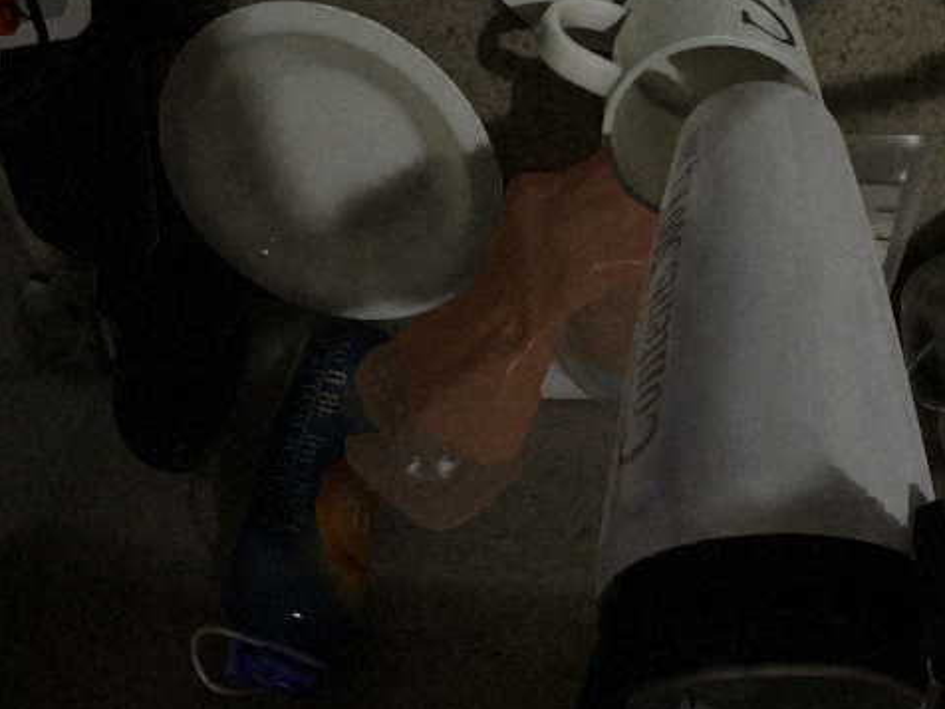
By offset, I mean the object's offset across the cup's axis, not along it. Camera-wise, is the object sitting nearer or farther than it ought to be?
farther
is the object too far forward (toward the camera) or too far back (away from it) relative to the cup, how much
too far back, 7 mm
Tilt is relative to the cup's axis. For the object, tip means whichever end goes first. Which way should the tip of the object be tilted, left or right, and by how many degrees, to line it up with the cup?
Left, 4 degrees
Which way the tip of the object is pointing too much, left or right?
It points too much to the right.
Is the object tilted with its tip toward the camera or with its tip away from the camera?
It's tilted 8° with its tip away from the camera.
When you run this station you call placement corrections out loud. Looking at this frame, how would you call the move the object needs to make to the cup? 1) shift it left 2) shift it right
1
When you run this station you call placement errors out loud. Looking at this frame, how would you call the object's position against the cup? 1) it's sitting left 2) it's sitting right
2
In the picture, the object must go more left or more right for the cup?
More left
